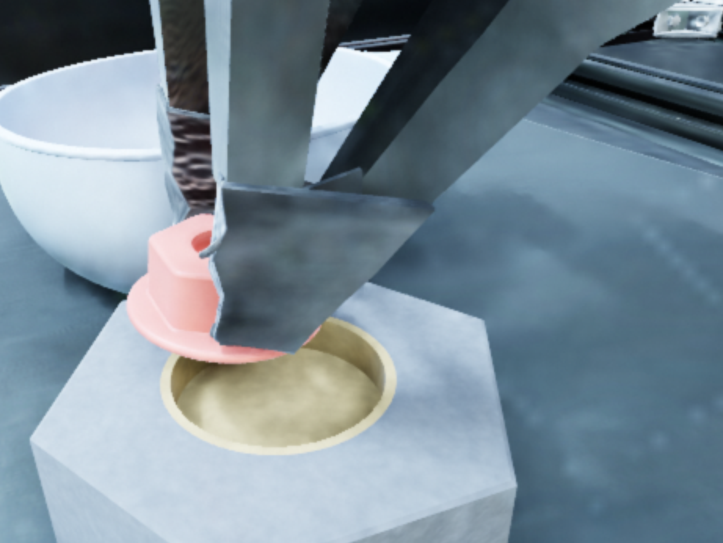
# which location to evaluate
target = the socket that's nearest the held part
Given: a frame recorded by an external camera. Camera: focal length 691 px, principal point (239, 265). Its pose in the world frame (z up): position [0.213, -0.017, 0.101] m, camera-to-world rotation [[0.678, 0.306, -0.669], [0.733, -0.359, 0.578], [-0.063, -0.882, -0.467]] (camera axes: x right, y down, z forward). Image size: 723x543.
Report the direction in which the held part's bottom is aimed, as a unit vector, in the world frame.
[-0.07, -0.10, -0.99]
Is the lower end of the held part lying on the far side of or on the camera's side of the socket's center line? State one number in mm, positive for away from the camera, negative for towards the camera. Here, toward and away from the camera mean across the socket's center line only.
4.7
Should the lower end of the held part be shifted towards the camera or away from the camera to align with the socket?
towards
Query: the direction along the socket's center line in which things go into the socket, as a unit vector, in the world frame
[0.00, 0.00, -1.00]
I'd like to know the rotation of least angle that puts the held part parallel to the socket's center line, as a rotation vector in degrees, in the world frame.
[6, -4, 0]
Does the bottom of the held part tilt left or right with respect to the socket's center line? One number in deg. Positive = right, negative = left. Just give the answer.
-7.1
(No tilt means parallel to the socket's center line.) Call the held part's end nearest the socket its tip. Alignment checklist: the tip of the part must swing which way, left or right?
right
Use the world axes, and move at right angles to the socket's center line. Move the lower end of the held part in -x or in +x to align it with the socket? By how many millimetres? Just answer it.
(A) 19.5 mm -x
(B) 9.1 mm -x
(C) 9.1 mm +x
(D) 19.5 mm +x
C
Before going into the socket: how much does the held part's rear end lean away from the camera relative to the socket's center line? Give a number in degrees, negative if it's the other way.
0.8
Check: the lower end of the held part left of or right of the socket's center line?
left
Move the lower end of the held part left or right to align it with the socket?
right
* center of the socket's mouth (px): (276, 371)
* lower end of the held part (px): (225, 308)
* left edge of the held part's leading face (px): (127, 305)
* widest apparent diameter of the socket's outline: 216 px
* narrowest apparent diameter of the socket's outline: 131 px
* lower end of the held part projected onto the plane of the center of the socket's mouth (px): (229, 359)
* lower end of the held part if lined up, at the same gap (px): (274, 320)
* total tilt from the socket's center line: 7.2°
